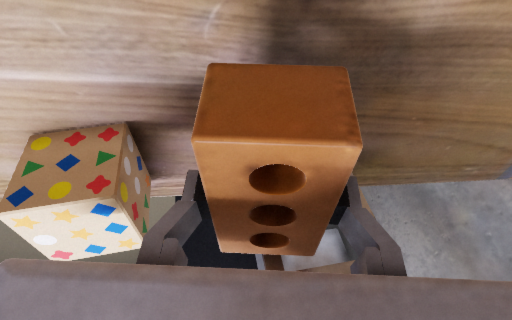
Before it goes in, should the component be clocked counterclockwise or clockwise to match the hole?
counterclockwise
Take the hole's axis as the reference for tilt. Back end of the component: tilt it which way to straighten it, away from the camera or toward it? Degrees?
Away from the camera, 6°
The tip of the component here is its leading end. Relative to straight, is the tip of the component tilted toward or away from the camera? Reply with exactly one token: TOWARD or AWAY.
AWAY
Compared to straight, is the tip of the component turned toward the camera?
No
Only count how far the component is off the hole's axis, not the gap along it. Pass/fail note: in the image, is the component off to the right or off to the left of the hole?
Off to the left
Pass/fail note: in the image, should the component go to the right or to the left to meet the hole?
To the right
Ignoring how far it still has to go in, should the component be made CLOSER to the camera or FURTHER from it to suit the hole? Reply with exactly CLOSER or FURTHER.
FURTHER
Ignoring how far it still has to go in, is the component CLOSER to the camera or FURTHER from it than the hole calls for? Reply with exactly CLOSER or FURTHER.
CLOSER
